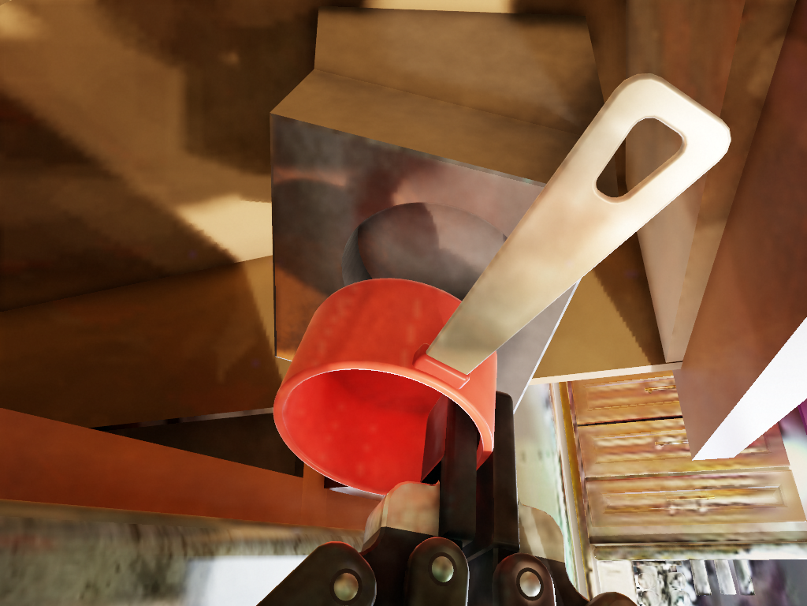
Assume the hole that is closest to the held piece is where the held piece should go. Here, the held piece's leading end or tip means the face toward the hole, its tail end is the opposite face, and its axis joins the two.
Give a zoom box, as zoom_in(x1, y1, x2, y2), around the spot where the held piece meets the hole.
zoom_in(240, 140, 620, 520)
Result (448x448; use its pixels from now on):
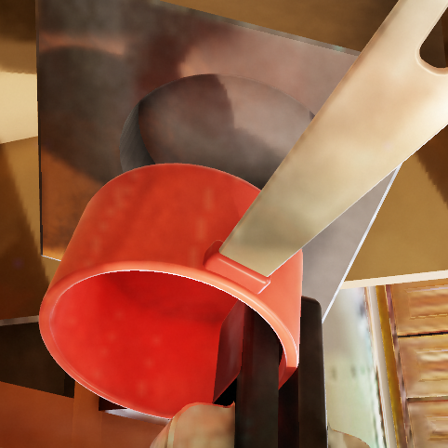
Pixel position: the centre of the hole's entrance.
(226, 172)
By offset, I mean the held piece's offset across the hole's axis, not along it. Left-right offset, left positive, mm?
2.9 mm
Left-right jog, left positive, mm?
-2.9 mm
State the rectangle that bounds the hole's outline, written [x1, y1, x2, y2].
[119, 73, 341, 250]
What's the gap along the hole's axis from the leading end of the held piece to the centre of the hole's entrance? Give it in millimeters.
22.6 mm
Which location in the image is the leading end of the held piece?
(191, 242)
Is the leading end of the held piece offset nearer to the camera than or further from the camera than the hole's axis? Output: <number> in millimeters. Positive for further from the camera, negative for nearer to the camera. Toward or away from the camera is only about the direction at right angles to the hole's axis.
+4.6
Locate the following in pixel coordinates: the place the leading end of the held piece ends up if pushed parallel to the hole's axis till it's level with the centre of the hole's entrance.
(212, 181)
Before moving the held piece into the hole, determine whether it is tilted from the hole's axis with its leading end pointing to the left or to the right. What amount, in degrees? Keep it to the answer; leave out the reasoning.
3° left
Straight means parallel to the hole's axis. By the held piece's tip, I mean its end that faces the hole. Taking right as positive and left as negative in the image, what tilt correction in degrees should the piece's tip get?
3°
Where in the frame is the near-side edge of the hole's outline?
(256, 80)
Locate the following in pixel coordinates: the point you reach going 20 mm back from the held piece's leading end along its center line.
(175, 309)
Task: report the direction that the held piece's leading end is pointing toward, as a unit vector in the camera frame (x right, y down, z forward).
[0.17, -0.66, 0.73]
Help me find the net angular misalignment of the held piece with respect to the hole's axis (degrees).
3
